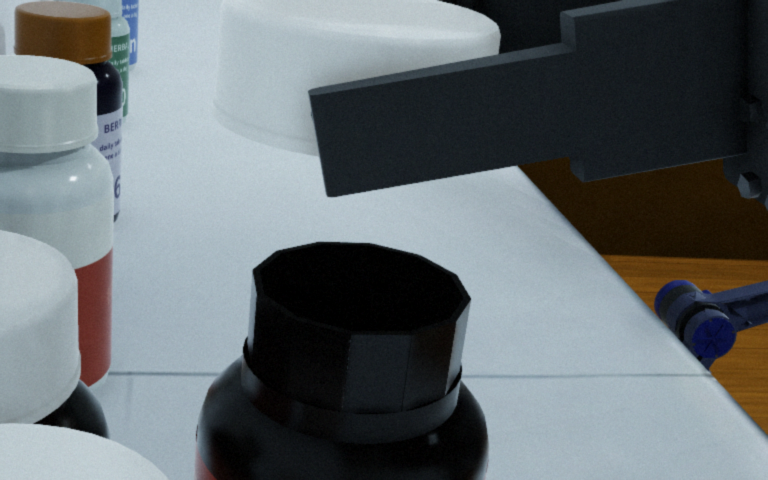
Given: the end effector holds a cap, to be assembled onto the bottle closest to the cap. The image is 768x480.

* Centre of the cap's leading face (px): x=351, y=119
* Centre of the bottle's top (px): x=361, y=284
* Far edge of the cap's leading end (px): x=356, y=88
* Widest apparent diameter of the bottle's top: 216 px
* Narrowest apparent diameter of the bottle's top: 91 px
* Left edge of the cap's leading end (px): x=213, y=104
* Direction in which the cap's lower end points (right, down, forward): [-0.11, 0.93, 0.36]
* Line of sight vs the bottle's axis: 65 degrees
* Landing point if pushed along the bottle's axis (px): x=333, y=293
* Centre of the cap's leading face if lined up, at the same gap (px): x=381, y=114
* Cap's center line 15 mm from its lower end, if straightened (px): x=360, y=33
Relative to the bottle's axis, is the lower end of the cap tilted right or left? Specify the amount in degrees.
0 degrees
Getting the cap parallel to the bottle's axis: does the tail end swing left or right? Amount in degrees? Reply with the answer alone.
0 degrees
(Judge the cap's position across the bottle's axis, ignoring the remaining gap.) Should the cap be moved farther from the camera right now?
Yes
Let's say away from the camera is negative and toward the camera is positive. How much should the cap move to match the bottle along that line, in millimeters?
-5.5 mm
